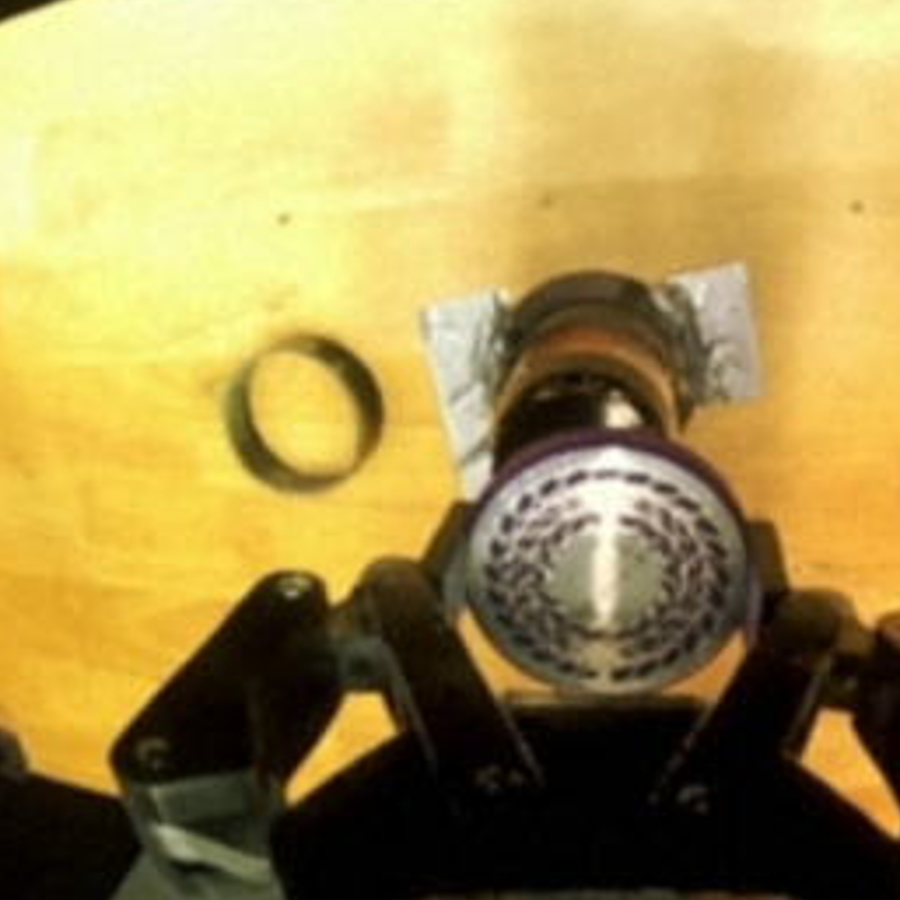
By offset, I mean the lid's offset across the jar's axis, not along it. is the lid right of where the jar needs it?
yes

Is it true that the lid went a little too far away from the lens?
No
